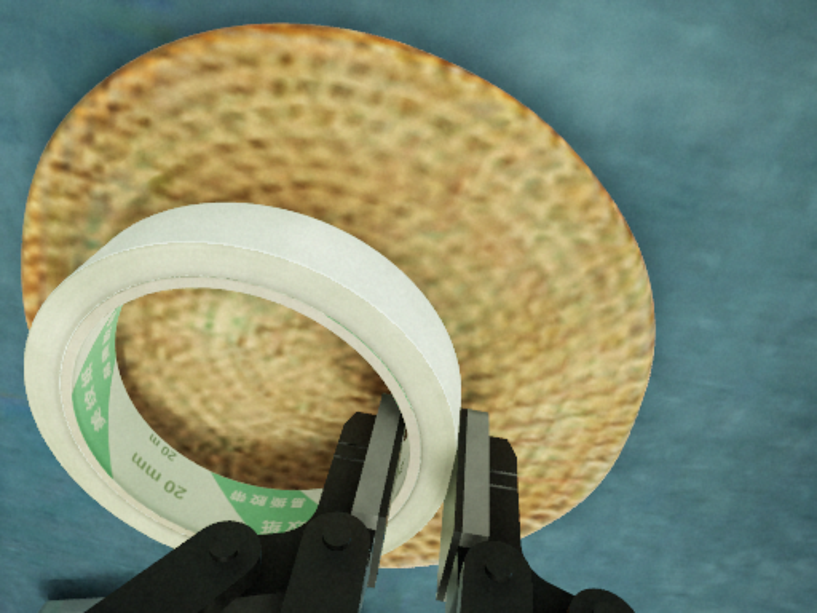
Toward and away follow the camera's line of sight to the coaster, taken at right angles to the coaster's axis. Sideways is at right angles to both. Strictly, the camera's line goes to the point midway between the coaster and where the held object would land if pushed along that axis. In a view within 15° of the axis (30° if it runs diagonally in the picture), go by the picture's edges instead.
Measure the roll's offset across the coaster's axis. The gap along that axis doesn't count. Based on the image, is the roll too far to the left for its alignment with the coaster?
Yes
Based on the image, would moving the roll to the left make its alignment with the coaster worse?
Yes
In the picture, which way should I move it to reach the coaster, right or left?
right
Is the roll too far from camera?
Yes
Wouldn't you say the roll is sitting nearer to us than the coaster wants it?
No
